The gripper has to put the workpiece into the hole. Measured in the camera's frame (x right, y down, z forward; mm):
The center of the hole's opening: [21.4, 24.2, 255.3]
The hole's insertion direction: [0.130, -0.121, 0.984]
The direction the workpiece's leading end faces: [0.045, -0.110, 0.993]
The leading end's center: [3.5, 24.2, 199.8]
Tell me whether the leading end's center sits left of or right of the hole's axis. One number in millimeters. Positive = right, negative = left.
-10.6

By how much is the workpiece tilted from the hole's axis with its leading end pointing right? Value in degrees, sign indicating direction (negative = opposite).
-4.9

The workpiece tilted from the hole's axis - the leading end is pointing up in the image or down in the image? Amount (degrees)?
Down, 0.7 deg

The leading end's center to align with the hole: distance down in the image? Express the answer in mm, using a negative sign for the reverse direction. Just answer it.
6.8
